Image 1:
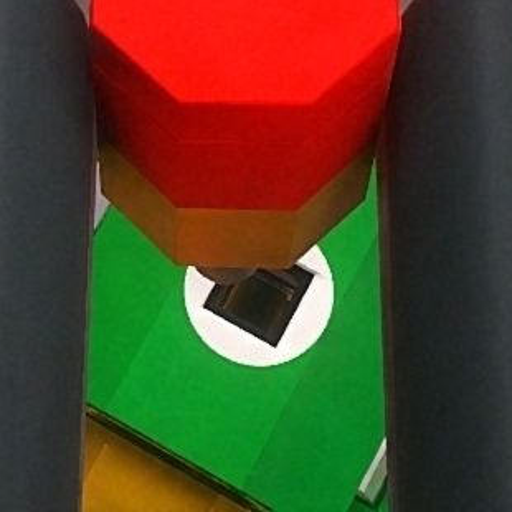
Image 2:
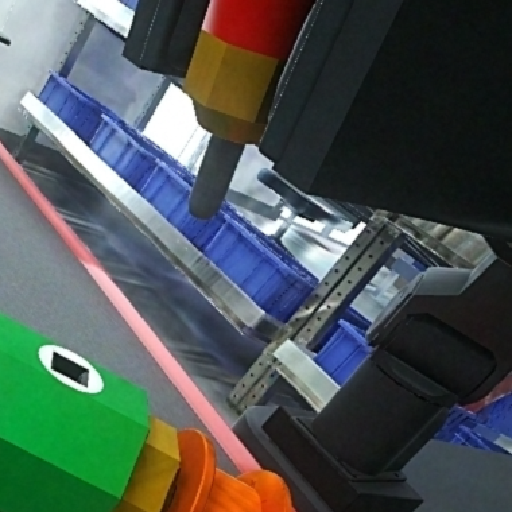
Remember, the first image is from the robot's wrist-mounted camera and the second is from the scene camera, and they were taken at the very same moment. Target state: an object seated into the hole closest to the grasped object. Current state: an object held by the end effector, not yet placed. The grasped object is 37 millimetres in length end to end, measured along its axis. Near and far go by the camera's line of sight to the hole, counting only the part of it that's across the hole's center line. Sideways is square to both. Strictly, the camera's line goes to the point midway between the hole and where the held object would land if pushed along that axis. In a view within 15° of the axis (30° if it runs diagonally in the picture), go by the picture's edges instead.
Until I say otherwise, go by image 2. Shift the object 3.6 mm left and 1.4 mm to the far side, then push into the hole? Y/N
No. Tilt the object's upper end 13 degrees right and 11 degrees to the far side, pivoting on its lower end. Then make that move, and slide it straight in.
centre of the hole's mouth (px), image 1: (259, 290)
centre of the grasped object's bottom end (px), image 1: (225, 262)
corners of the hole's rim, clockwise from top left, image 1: (244, 238), (310, 276), (274, 343), (207, 305)
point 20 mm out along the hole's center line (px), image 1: (267, 262)
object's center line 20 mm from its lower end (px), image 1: (234, 125)
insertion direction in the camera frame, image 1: [0.08, 0.24, 0.97]
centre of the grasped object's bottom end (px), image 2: (199, 215)
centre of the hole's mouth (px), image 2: (71, 368)
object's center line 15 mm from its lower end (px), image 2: (236, 117)
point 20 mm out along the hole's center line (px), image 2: (132, 274)
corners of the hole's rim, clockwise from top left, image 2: (55, 351), (88, 368), (86, 386), (52, 368)
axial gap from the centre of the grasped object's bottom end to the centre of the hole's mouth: 33.7 mm
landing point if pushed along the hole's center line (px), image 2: (86, 382)
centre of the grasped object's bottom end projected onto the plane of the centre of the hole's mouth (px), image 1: (219, 310)
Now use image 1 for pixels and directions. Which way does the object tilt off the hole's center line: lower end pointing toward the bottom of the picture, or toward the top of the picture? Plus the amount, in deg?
17 degrees down
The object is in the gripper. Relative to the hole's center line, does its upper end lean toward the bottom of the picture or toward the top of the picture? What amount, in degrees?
17 degrees up
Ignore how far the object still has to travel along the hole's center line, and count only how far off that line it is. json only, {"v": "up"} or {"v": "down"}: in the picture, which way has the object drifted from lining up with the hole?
{"v": "down"}
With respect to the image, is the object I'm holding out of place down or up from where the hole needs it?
down
